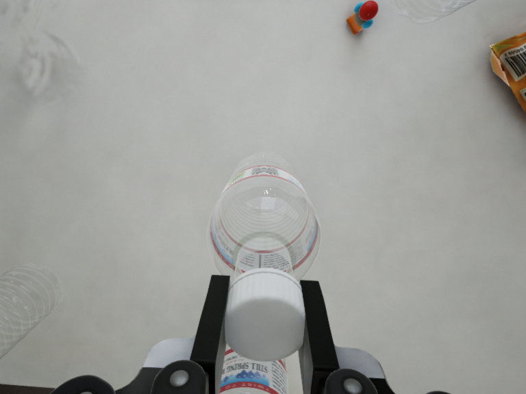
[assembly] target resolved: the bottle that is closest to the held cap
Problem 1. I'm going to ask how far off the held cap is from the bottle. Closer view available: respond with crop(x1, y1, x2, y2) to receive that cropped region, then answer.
crop(190, 200, 340, 350)
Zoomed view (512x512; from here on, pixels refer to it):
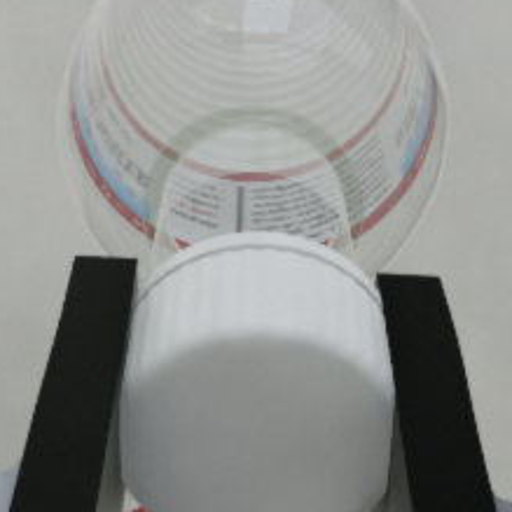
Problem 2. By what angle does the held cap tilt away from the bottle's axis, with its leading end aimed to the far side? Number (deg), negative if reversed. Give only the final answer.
-6
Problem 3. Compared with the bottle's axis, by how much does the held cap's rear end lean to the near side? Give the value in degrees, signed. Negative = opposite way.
-6
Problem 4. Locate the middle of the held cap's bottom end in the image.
(257, 343)
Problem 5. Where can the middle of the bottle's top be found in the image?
(252, 213)
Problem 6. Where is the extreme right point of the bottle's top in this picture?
(365, 213)
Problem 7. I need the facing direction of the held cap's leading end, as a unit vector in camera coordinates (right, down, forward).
[0.01, -0.35, 0.94]
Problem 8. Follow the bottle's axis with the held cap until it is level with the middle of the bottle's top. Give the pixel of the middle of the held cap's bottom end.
(257, 213)
